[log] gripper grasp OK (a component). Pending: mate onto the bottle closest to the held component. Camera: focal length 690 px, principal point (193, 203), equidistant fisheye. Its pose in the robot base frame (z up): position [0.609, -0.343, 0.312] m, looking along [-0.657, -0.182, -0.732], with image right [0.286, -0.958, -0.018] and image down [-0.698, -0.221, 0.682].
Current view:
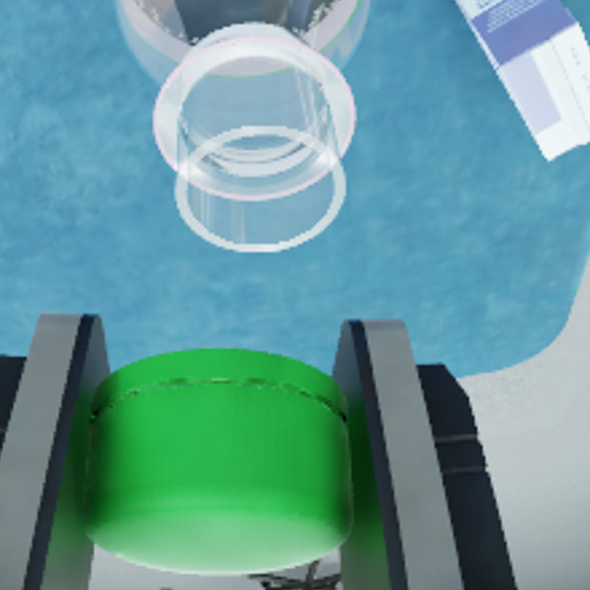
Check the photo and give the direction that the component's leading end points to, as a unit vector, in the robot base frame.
[0.06, 0.00, -1.00]
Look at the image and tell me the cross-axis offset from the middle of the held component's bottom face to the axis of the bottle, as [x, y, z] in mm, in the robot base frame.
[8.0, -4.0, 0.0]
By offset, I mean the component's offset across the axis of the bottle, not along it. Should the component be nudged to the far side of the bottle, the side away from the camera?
No
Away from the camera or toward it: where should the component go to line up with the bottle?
Toward it
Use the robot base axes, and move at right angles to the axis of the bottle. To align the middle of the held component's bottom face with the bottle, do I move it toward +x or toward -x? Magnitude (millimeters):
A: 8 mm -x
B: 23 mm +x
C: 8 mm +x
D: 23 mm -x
C
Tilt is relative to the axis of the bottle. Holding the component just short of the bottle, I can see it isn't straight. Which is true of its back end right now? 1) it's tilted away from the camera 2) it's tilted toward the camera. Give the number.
1
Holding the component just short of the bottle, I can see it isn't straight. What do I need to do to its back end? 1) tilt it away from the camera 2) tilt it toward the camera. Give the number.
2
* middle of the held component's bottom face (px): (219, 413)
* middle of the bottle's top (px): (260, 194)
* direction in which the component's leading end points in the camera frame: [0.03, -0.72, 0.69]
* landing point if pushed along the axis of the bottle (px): (217, 225)
